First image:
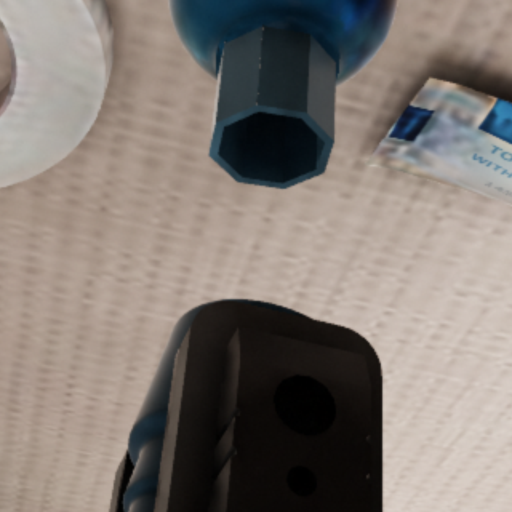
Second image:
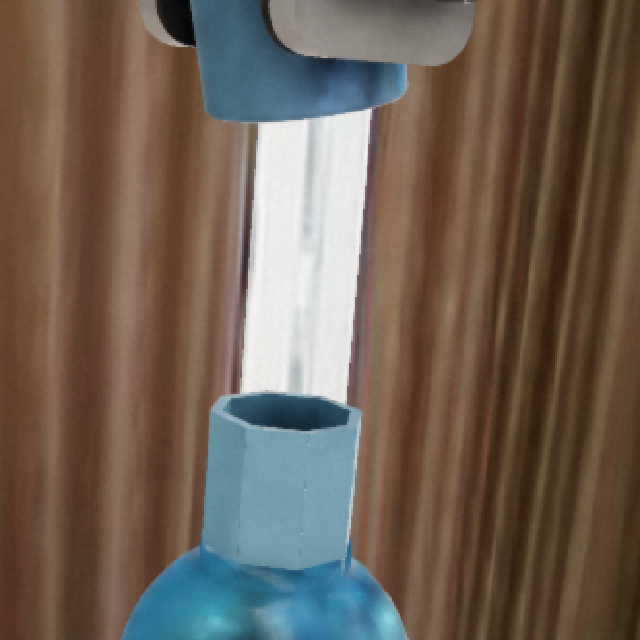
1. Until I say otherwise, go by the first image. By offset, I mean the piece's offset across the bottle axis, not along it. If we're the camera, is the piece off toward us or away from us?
toward us
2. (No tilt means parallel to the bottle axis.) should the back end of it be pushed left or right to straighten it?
right
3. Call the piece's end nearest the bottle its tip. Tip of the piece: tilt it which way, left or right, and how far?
12° to the left
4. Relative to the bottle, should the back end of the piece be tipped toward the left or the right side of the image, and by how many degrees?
Toward the right side, 12 degrees
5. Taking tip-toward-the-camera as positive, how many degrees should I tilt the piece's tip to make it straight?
4 degrees
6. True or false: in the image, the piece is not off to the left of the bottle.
True
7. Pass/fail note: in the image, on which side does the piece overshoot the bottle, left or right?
Right
